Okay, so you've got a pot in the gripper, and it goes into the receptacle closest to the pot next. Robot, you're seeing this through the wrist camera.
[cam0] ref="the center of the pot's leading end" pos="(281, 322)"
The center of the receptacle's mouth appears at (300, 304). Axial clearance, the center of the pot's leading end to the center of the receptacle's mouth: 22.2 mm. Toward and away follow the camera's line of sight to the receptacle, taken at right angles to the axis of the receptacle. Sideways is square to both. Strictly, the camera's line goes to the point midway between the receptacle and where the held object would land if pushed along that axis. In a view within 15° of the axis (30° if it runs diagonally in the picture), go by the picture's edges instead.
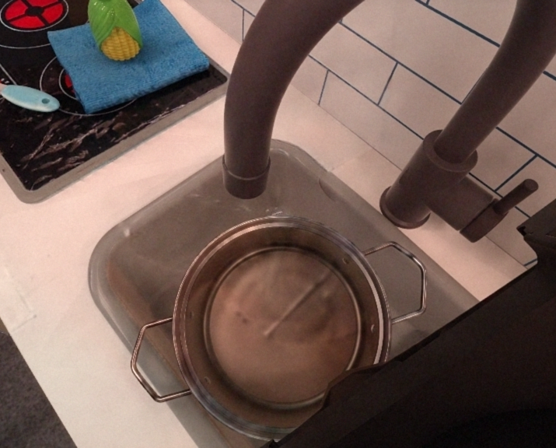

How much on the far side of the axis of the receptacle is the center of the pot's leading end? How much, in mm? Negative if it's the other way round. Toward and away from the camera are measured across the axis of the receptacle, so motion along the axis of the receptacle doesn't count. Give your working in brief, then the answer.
Lower end at (281, 322), receptacle at (300, 304)
Gap along the axis ≈ 22.2 mm
Pushed straight in, it lands at (277, 330)
Its miss has a component of 34.5 px toward the camera
Scale that way ≈ 1.62 px/mm
Offset = 34.5 / 1.62 = 21.3 mm
Final answer: -21.3
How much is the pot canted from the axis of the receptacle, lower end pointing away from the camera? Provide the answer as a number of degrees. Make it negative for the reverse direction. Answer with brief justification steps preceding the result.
Lower end at (281, 322)
30 mm back along its center line: (278, 318)
If it were straight, that would be at (289, 307)
The difference has a component of 13.9 px toward the camera
At about 2.11 px/mm, that's 13.9 / 2.11 = 6.6 mm
Its upper end leans asin(6.6 / 30) = 13° that way, so its lower end points away from the camera
Final answer: 13
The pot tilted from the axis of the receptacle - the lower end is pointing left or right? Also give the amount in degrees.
Right, 3°
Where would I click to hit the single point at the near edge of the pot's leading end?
(240, 396)
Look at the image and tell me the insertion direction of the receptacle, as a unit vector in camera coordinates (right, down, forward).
[-0.06, 0.47, 0.88]
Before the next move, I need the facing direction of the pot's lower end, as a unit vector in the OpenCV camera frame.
[0.11, 0.32, 0.94]
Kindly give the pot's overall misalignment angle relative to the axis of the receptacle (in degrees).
13°
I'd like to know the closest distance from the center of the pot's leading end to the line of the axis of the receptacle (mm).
21.8 mm
